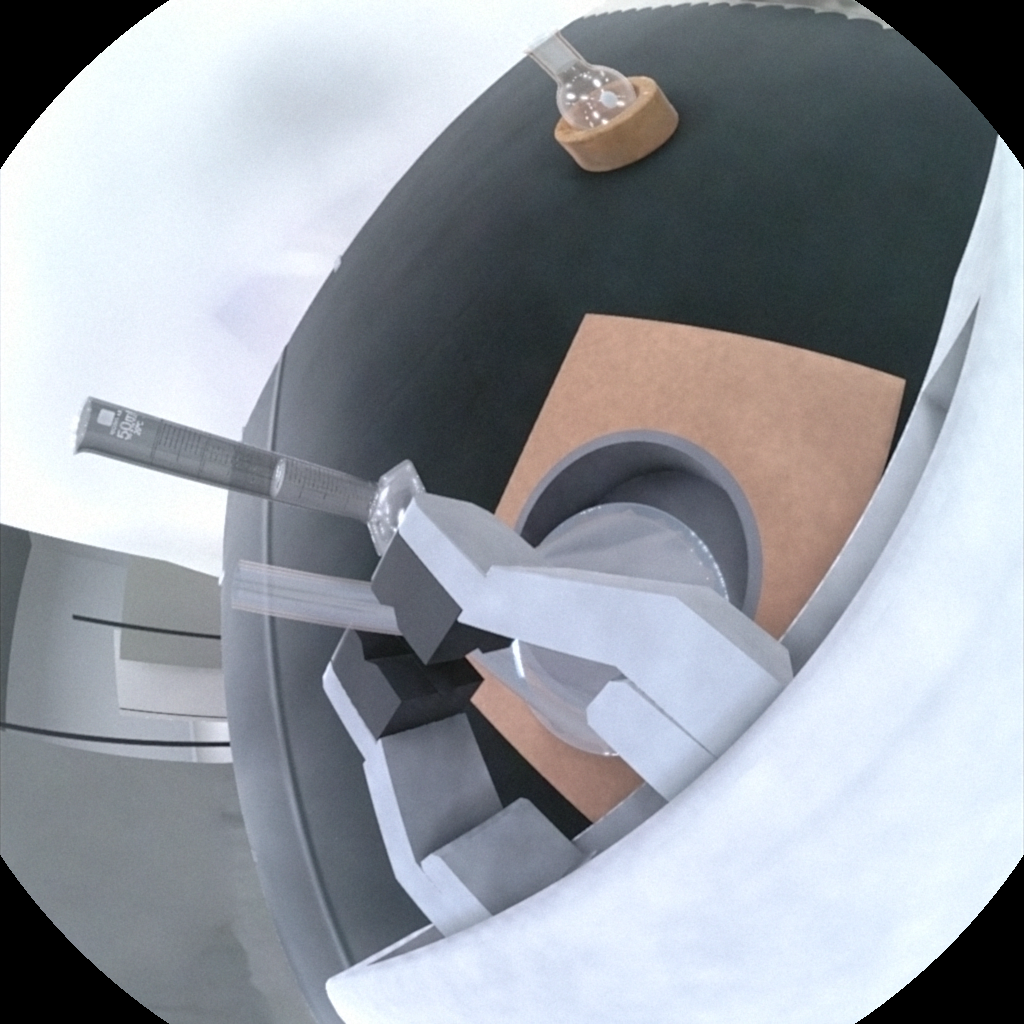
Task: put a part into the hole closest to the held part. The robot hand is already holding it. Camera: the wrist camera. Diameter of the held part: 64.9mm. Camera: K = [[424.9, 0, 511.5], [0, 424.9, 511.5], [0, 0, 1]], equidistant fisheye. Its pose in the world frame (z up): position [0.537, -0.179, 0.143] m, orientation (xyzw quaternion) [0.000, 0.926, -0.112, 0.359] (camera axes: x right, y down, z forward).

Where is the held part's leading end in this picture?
(605, 628)
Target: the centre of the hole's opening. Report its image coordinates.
(614, 570)
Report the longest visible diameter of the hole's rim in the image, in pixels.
266
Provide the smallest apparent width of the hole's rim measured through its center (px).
233
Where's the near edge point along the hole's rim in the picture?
(748, 573)
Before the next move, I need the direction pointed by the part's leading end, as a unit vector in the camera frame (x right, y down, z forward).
[0.68, 0.24, 0.69]
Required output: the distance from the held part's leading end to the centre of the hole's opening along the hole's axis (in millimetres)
4
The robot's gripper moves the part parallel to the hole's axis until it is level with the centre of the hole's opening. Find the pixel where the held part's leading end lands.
(611, 628)
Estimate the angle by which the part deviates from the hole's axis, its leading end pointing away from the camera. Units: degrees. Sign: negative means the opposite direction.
-2
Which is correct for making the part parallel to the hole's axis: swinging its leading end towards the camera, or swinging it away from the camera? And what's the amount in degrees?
2° away
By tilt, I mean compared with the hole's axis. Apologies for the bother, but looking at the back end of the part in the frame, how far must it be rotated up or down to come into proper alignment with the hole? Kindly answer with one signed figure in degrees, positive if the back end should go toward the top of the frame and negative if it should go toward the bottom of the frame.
-2°
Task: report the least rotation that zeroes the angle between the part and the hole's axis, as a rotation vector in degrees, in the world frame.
[-2, -1, 0]
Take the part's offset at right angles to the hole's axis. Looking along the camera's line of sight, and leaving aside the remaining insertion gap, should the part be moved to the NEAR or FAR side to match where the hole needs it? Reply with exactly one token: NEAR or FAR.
FAR
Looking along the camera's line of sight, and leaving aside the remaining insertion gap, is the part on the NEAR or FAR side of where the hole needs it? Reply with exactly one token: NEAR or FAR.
NEAR
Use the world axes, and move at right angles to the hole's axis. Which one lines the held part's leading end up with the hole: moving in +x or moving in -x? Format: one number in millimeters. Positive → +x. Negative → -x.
0
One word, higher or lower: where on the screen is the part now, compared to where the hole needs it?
lower
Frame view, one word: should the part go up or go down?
up
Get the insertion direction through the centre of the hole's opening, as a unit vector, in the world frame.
[0.00, 0.00, -1.00]
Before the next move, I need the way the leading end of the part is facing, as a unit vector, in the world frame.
[-0.03, 0.04, -1.00]
